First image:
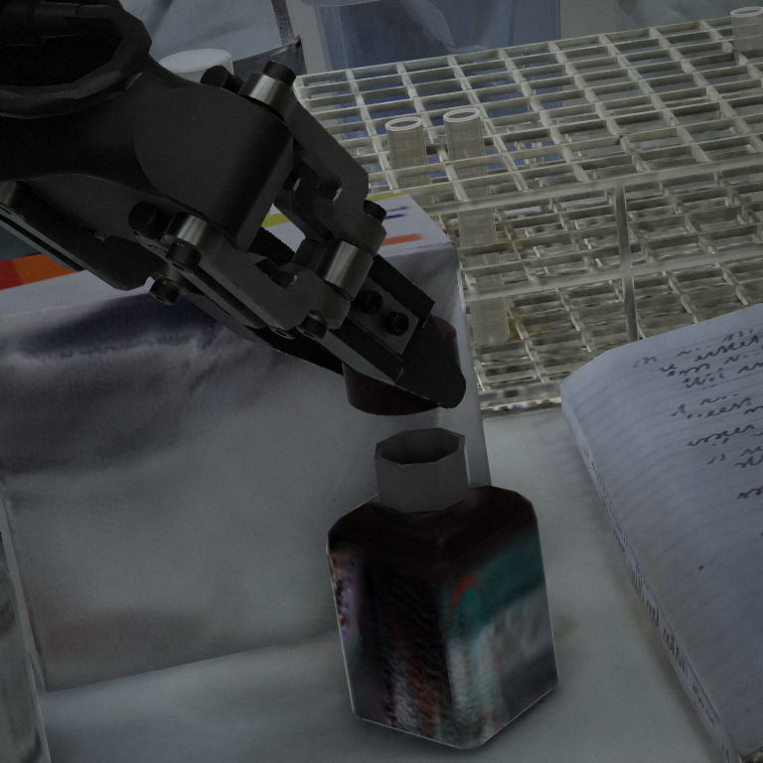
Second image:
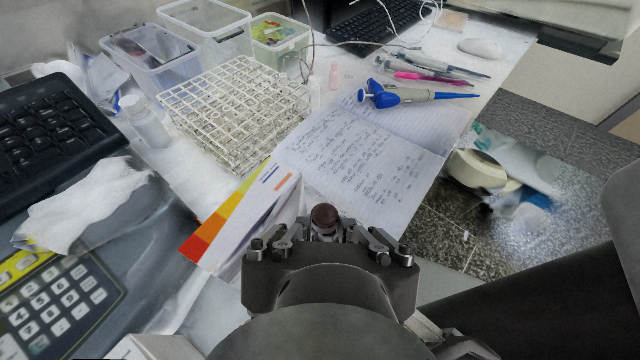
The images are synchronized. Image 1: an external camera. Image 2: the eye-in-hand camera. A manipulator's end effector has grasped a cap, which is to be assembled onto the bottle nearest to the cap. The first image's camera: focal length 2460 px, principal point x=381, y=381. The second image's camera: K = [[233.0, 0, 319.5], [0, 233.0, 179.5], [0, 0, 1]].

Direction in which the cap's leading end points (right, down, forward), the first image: [0.12, 0.92, 0.38]

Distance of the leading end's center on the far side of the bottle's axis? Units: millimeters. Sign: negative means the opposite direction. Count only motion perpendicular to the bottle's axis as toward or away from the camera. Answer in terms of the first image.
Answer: 4.8

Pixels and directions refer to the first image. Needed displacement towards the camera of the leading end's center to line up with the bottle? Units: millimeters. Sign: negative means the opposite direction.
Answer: 4.8
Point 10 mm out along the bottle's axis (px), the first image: x=415, y=407
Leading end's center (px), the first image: x=405, y=393
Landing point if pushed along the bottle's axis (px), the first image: x=411, y=440

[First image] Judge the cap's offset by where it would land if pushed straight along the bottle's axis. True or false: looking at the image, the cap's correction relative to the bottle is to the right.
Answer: True

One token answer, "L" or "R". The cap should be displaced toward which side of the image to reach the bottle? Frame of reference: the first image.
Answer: R
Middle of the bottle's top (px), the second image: x=328, y=228
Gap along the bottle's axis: 11.9 mm
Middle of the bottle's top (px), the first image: x=420, y=447
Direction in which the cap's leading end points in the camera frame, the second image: [-0.02, 0.57, 0.82]
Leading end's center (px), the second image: x=324, y=221
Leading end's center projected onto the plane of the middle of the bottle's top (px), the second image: x=323, y=226
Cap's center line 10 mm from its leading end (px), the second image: x=324, y=217
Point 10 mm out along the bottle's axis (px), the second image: x=328, y=224

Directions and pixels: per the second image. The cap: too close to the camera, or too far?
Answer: Too far
